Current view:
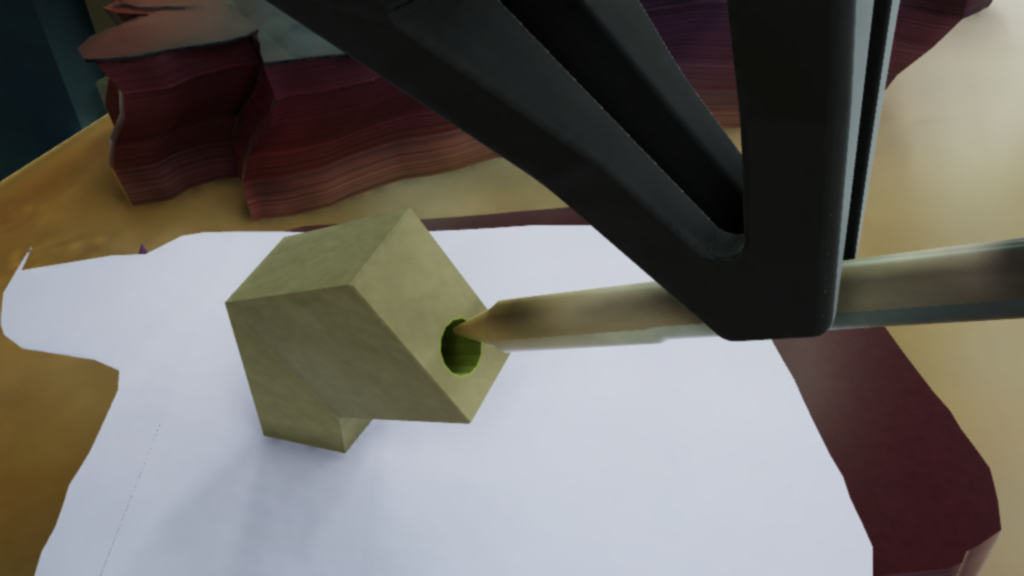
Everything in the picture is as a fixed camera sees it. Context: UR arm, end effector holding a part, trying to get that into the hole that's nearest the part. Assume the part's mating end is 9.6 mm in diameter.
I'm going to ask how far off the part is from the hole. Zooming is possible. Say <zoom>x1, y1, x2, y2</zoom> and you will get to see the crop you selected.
<zoom>390, 240, 610, 460</zoom>
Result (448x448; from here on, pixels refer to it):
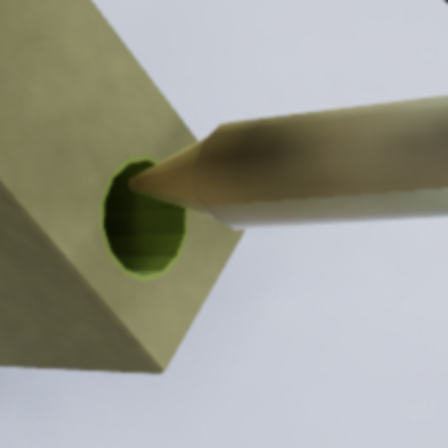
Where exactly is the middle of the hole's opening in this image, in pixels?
(145, 217)
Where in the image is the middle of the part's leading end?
(132, 184)
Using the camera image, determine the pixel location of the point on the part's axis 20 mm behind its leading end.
(293, 169)
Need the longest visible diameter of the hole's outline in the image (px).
114
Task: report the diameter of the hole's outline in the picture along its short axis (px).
81
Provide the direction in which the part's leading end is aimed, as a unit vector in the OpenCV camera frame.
[-0.74, 0.10, 0.67]
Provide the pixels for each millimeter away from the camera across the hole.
7.5
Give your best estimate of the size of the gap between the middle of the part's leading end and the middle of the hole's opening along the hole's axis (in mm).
1
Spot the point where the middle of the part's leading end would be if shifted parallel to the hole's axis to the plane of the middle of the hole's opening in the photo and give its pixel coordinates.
(127, 184)
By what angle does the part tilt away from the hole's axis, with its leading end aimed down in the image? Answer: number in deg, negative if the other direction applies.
1
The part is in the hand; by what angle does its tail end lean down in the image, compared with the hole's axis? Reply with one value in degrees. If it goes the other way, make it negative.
-1
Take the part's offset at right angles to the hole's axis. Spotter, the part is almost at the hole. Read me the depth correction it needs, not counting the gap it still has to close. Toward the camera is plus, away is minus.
-2 mm
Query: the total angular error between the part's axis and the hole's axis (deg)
1
